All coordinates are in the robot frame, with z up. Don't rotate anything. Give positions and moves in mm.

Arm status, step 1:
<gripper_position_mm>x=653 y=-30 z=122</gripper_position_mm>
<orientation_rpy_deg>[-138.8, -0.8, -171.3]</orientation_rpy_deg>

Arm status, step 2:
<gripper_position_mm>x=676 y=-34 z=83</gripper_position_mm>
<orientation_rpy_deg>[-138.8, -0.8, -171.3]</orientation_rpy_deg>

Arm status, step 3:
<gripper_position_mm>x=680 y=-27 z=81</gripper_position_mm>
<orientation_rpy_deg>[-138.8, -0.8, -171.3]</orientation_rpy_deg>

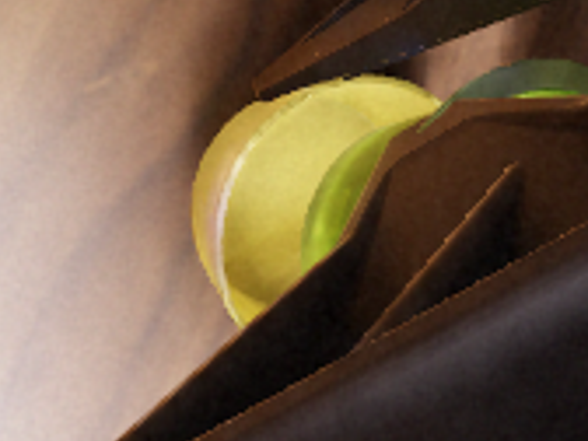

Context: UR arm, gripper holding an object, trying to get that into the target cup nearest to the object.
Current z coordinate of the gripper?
81 mm
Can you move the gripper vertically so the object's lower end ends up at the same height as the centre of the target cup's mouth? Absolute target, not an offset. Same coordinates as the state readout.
x=680 y=-27 z=59
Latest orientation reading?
[-138.8, -0.8, -171.3]
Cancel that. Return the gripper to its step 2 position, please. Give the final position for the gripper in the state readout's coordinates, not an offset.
x=676 y=-34 z=83
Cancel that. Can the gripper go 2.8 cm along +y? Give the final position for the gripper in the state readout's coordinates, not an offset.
x=680 y=1 z=81
